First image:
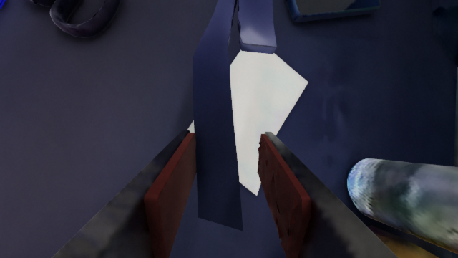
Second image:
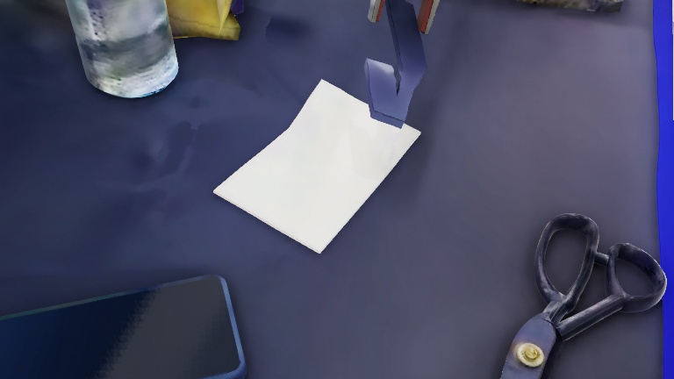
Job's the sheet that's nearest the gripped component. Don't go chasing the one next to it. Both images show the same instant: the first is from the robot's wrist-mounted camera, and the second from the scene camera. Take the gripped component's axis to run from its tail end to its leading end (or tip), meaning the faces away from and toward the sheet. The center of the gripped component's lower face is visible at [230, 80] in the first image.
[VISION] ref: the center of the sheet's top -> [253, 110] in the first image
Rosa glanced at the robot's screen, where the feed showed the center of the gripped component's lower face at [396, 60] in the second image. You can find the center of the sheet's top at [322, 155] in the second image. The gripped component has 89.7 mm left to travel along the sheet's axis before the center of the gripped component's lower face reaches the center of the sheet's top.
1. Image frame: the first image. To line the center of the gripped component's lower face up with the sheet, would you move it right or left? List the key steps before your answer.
Leading end at [230, 80], sheet at [253, 110]
Gap along the axis ≈ 89.7 mm
Pushed straight on, it lands at [211, 113]
Its miss has a component of 41.5 px left
Scale that way ≈ 0.83 px/mm
Offset = 41.5 / 0.83 = 50.0 mm
Answer: right
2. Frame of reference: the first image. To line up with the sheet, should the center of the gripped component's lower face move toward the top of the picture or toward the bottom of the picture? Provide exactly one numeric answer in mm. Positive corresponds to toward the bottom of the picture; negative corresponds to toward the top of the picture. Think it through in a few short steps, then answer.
Leading end at [230, 80], sheet at [253, 110]
Gap along the axis ≈ 89.7 mm
Pushed straight on, it lands at [211, 113]
Its miss has a component of 4.9 px toward the bottom of the picture
Scale that way ≈ 0.84 px/mm
Offset = 4.9 / 0.84 = 5.8 mm
Answer: -5.8
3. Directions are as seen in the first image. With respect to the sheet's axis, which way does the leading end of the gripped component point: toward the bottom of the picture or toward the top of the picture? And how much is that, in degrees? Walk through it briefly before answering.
Leading end at [230, 80]
10 mm back along its center line: [230, 71]
If it were straight, that would be at [234, 71]
The difference has a component of 0.2 px toward the top of the picture
At about 1.92 px/mm, that's 0.2 / 1.92 = 0.1 mm
Its tail end leans asin(0.1 / 10) = 1° that way, so its leading end points toward the bottom of the picture
Answer: 1° down
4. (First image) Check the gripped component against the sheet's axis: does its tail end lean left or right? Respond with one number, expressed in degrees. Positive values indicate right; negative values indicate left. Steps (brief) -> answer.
Leading end at [230, 80]
10 mm back along its center line: [230, 71]
If it were straight, that would be at [234, 71]
The difference has a component of 4.4 px left
At about 1.96 px/mm, that's 4.4 / 1.96 = 2.2 mm
Its tail end leans asin(2.2 / 10) = 13° that way, so its leading end points right
Answer: -13
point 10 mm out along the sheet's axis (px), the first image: [256, 108]
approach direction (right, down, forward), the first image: [-0.22, 0.10, 0.97]
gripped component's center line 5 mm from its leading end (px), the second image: [399, 54]
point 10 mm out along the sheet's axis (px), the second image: [322, 146]
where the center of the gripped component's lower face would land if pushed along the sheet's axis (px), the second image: [384, 153]
